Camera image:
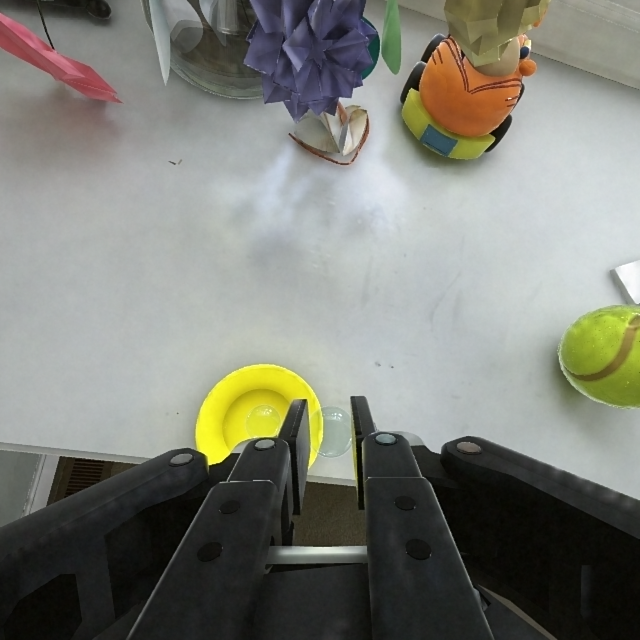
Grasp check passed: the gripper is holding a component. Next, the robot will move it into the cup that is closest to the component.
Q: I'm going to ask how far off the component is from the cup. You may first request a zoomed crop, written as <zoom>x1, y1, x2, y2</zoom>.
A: <zoom>170, 290, 520, 640</zoom>
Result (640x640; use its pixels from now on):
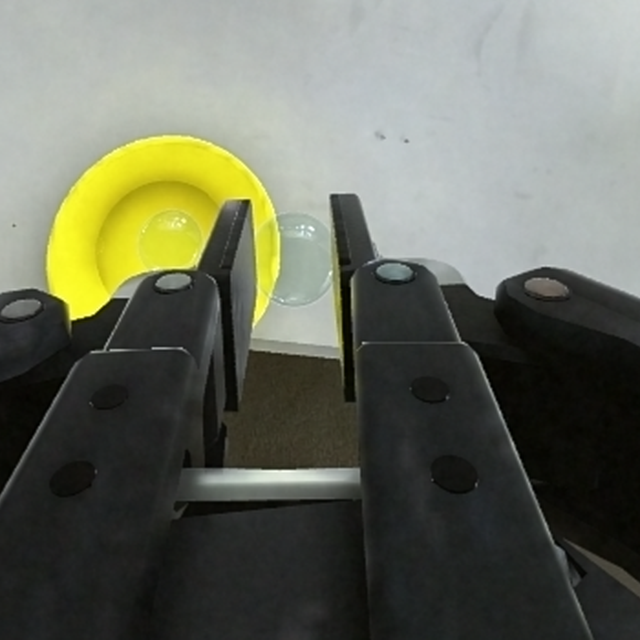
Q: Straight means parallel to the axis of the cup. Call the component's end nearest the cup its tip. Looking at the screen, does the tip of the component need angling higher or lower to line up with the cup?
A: Lower
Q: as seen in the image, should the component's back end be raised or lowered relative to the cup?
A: it should be raised.
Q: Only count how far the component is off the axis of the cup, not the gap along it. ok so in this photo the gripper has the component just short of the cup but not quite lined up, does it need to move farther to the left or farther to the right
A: farther to the left
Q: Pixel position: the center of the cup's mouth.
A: [168, 250]
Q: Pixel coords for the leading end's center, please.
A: [294, 257]
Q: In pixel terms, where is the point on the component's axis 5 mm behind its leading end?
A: [293, 261]
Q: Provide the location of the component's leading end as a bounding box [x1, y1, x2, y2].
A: [249, 210, 339, 304]
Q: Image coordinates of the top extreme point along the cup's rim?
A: [173, 143]
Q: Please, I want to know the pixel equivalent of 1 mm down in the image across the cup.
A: 4.1
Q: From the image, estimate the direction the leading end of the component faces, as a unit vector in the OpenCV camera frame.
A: [0.06, 0.16, 0.99]
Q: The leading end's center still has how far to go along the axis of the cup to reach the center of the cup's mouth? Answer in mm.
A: Can't tell exactly from nearly end-on: probably 26 to 43 mm. A side view would help.
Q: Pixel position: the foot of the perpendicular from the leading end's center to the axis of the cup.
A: [173, 255]
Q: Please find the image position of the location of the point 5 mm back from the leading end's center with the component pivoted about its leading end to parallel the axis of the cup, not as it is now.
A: [299, 258]
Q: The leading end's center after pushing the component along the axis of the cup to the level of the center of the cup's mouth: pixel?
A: [266, 251]
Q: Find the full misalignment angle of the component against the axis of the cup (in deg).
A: 16.6
